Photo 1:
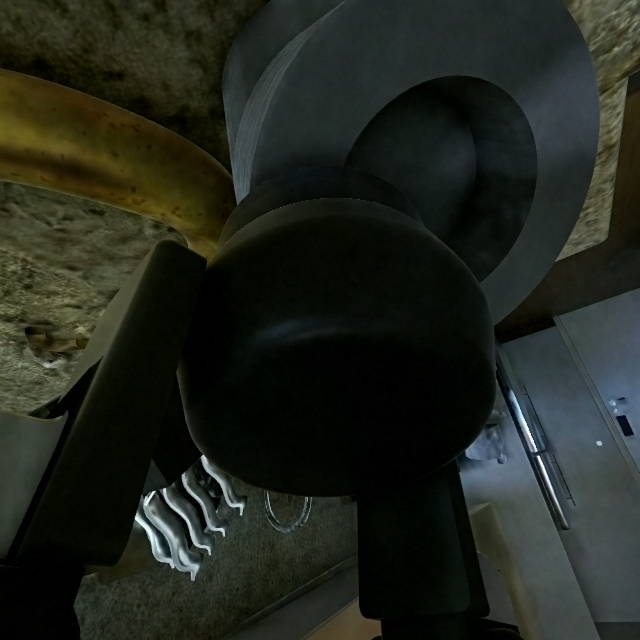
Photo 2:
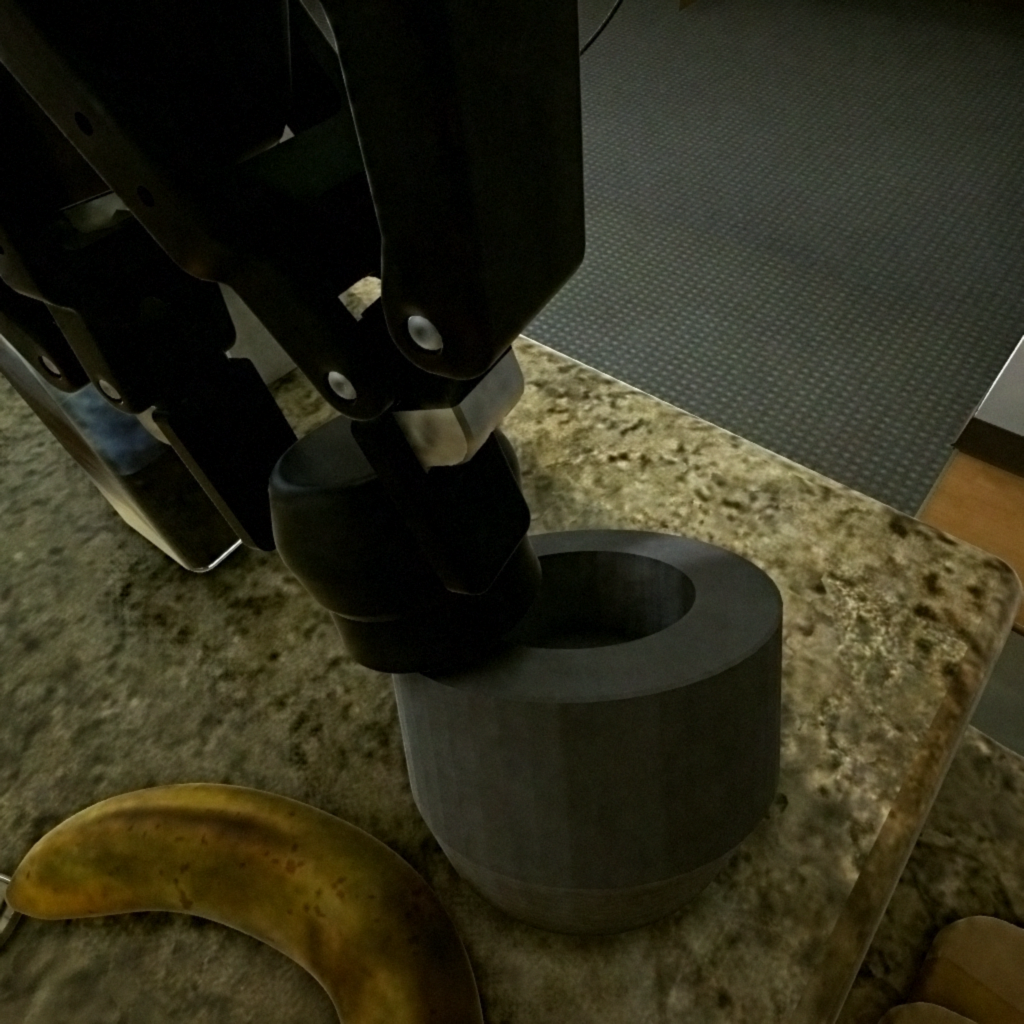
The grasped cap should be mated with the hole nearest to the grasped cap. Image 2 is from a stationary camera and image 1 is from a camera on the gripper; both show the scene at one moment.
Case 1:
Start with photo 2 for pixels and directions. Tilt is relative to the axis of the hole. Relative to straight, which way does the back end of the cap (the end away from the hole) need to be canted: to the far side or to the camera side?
Far side
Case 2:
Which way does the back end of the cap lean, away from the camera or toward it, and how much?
Toward the camera, 13 degrees.
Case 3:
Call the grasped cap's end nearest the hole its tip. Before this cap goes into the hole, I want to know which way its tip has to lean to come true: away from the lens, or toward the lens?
Toward the lens
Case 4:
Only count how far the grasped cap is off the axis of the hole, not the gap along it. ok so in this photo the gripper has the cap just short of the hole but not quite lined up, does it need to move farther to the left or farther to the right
farther to the right
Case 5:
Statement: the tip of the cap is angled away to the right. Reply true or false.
true
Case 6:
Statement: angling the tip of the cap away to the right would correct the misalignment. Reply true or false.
false
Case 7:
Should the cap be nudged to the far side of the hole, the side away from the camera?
Yes
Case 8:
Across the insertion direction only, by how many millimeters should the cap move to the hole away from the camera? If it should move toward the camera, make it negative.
+12 mm
